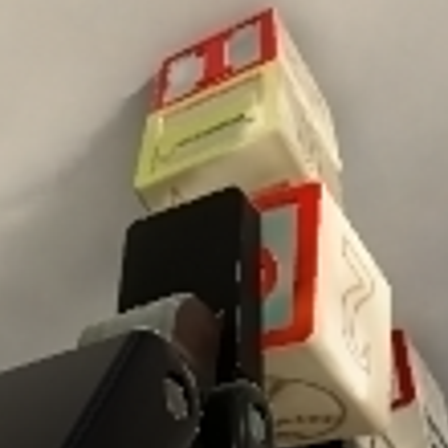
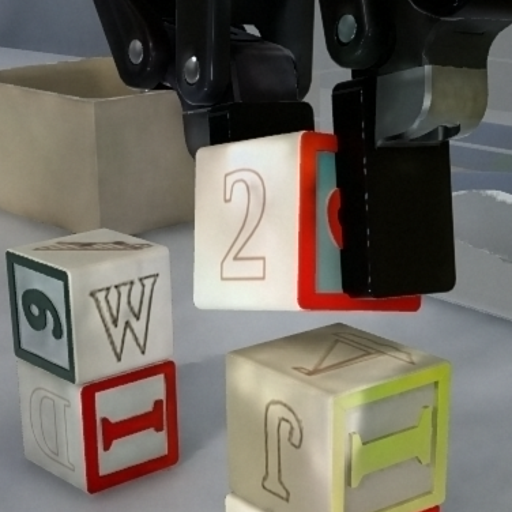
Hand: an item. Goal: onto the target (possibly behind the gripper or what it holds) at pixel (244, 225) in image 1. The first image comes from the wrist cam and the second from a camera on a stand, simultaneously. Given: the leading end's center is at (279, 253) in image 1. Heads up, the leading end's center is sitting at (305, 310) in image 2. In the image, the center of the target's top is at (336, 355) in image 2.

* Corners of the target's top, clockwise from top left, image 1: (130, 190), (282, 125), (353, 257), (210, 313)
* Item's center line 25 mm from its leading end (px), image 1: (267, 377)
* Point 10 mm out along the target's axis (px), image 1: (244, 257)
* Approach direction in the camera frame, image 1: [0.03, -0.46, 0.89]
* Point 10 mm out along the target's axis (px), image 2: (336, 304)
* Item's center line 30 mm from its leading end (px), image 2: (308, 146)
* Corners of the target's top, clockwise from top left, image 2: (222, 351), (340, 319), (453, 359), (330, 397)
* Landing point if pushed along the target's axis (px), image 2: (305, 358)
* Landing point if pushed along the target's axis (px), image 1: (277, 223)
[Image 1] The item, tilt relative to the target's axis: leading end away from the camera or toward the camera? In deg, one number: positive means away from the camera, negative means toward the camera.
-16.8
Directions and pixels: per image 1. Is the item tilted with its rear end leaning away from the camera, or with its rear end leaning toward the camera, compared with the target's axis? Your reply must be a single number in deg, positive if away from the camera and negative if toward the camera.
16.8
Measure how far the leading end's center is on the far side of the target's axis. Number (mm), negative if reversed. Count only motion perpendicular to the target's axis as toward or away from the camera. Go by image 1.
-0.2
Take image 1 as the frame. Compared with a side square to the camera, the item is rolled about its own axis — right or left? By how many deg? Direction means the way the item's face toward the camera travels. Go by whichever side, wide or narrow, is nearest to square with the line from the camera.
Left, 29.1°
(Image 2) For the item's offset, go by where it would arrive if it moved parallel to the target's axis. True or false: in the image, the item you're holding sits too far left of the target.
True
